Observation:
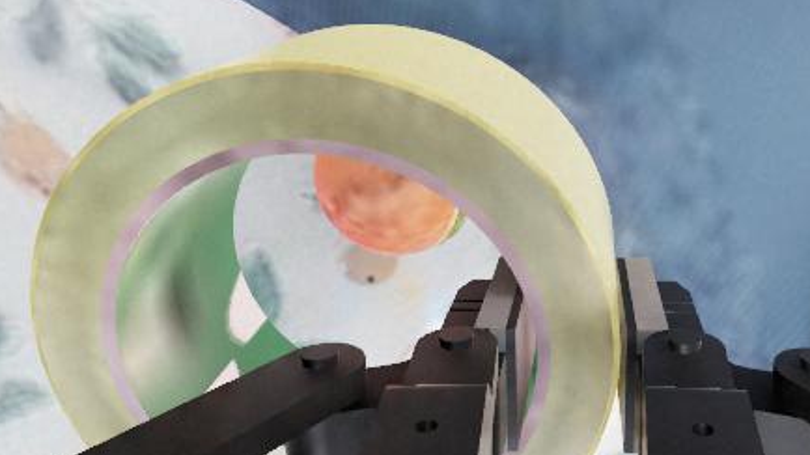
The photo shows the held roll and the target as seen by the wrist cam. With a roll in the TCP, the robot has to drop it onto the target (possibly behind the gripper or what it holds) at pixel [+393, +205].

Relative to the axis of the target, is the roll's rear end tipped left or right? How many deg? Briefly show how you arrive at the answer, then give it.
Leading end at (392, 248)
30 mm back along its center line: (356, 309)
If it were straight, that would be at (383, 315)
The difference has a component of 27.7 px left
At about 5.19 px/mm, that's 27.7 / 5.19 = 5.3 mm
Its rear end leans asin(5.3 / 30) = 10° that way, so its leading end points right
Answer: left, 10 deg

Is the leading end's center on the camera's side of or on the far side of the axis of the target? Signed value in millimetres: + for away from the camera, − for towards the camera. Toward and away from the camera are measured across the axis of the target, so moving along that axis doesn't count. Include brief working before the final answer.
Leading end at (392, 248), target at (393, 205)
Gap along the axis ≈ 32.4 mm
Pushed straight on, it lands at (400, 196)
Its miss has a component of 9.6 px towards the camera
Scale that way ≈ 3.37 px/mm
Offset = 9.6 / 3.37 = 2.8 mm
Answer: -2.8
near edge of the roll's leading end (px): (427, 30)
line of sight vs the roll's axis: 27 deg
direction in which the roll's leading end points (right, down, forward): [0.01, -0.35, 0.94]
